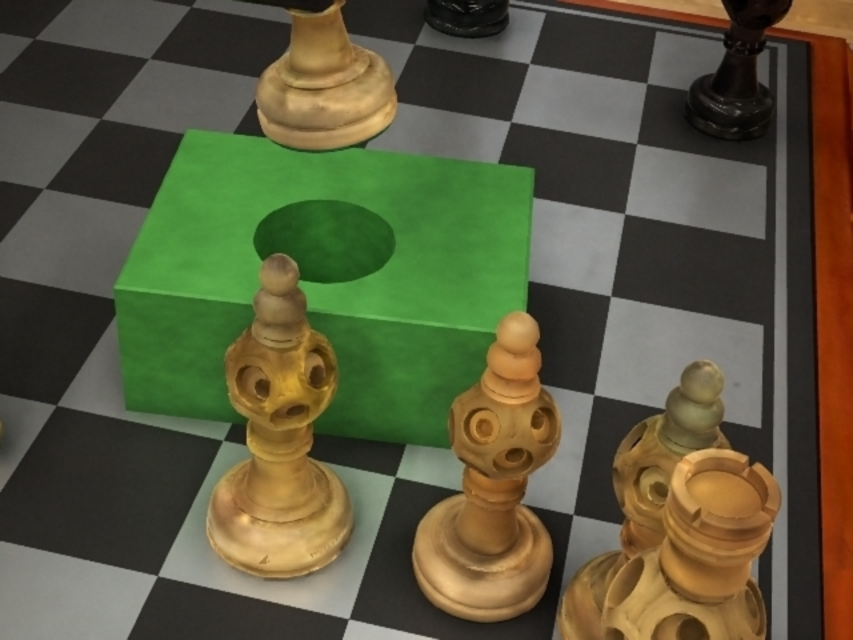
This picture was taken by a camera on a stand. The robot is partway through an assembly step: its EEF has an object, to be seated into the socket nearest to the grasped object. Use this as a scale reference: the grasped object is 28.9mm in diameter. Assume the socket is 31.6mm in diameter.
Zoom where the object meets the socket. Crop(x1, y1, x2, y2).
crop(110, 0, 570, 460)
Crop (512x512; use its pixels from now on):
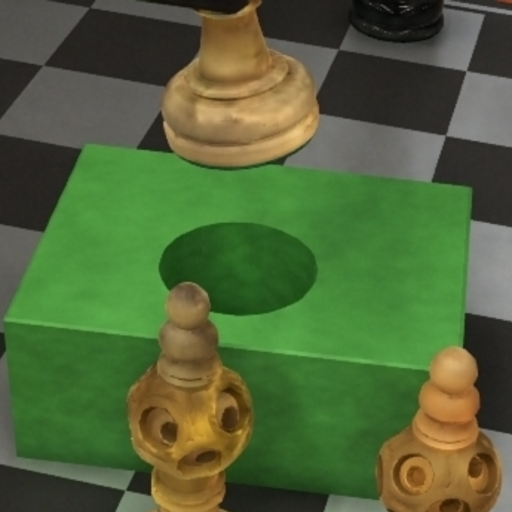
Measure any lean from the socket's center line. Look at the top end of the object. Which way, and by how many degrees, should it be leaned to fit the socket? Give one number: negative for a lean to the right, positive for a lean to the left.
-8°
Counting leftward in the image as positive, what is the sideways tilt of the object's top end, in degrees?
8°
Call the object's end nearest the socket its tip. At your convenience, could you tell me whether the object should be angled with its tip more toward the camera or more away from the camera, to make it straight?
Away
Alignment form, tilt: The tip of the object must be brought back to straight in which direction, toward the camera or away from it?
The tip must be brought back 2° away from the camera.
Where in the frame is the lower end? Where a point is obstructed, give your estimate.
x=243, y=132
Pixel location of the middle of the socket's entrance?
x=238, y=266
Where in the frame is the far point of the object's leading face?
x=244, y=96
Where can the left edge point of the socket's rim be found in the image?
x=158, y=264
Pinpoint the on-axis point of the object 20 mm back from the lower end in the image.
x=230, y=33
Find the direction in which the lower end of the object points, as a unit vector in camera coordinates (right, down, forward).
[0.07, 0.79, 0.61]
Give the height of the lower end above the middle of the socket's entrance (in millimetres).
31 mm
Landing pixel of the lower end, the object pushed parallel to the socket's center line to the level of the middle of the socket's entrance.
x=239, y=265
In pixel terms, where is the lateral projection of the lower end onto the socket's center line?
x=242, y=134
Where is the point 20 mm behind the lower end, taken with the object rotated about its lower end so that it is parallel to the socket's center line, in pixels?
x=246, y=35
